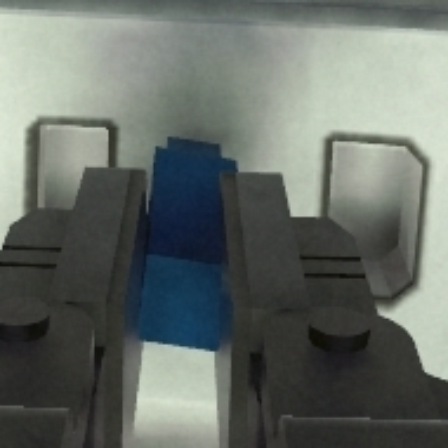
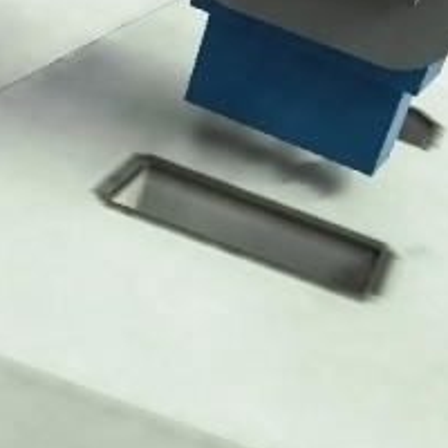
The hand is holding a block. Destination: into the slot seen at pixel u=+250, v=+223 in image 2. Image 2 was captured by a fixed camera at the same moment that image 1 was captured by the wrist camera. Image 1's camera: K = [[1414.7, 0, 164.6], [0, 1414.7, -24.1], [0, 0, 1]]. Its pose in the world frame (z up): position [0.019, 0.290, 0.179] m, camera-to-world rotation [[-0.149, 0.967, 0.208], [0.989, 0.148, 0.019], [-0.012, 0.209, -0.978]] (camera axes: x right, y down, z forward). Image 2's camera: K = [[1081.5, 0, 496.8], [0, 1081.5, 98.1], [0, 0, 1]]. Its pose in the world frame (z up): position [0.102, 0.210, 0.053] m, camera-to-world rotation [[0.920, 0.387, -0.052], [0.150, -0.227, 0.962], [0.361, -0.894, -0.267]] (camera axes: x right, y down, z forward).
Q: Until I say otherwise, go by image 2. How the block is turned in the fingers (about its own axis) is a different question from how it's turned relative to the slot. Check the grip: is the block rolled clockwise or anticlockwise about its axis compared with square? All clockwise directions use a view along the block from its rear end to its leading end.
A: clockwise

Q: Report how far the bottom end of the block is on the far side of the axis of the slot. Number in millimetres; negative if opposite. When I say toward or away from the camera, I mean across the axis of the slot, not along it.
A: 14

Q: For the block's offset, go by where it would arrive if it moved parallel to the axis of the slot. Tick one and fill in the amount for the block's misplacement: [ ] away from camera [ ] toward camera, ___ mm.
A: Away from camera, 14 mm

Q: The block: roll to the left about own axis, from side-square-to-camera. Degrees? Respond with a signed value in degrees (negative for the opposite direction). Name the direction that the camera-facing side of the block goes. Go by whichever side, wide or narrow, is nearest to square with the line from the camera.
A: 11

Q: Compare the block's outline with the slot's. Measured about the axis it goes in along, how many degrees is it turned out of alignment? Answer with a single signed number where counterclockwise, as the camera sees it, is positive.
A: -4 degrees

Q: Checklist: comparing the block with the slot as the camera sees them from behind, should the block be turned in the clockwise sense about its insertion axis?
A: No
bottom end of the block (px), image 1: (185, 209)
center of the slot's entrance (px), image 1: (71, 205)
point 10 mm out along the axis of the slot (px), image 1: (64, 236)
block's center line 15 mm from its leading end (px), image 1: (185, 259)
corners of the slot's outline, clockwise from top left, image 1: (38, 124), (108, 127), (103, 283), (34, 280)
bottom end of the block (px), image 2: (289, 129)
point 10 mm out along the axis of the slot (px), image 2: (290, 109)
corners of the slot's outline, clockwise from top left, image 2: (104, 196), (147, 159), (381, 247), (363, 293)
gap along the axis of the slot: 3 mm
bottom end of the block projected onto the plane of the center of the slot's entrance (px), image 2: (278, 159)
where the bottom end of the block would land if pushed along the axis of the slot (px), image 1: (185, 200)
